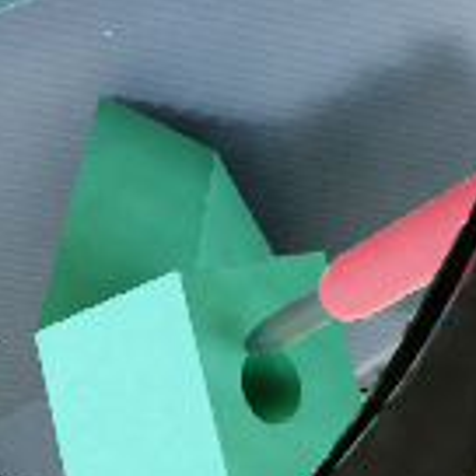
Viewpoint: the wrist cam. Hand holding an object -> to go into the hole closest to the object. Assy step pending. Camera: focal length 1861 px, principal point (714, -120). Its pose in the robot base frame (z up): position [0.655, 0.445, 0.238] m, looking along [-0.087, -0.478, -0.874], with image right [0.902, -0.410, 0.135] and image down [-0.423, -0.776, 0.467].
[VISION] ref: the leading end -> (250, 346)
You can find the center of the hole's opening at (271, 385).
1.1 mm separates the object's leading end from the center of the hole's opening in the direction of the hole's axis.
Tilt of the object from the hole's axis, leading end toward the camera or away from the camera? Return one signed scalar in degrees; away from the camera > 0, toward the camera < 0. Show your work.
If it were straight, the object would be seen about 45° from end-on
It's seen about 37° from end-on
Its back end leans 45 - 37 = 8° toward the camera, so its leading end points away from the camera
Answer: 8
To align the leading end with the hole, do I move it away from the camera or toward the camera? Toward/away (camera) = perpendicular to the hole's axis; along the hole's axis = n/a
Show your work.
Leading end at (250, 346), hole at (271, 385)
Gap along the axis ≈ 1.1 mm
Pushed straight in, it lands at (243, 349)
Its miss has a component of 15.1 px toward the camera
Scale that way ≈ 7.07 px/mm
Offset = 15.1 / 7.07 = 2.1 mm
Answer: Away
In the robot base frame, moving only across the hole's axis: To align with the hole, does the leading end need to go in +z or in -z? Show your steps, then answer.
Move down in the image ≈ 4.6 mm, along [-0.05, -0.79, 0.61]
Move away from the camera ≈ 2.1 mm, along [0.37, -0.58, -0.73]
z: 4.6 × 0.61 + 2.1 × -0.73 = 1.3 mm
Answer: +z
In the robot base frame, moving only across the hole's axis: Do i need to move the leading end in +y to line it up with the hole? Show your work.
Move down in the image ≈ 4.6 mm, along [-0.05, -0.79, 0.61]
Move away from the camera ≈ 2.1 mm, along [0.37, -0.58, -0.73]
y: 4.6 × -0.79 + 2.1 × -0.58 = -4.9 mm
Answer: No
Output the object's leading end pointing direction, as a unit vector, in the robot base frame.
[-0.86, -0.34, -0.37]
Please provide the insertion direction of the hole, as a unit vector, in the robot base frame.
[-0.93, -0.19, -0.32]
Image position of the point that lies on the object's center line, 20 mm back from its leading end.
(362, 281)
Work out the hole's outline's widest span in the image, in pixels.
81 px
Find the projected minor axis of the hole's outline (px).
59 px
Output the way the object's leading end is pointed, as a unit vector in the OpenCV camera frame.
[-0.69, 0.46, 0.56]
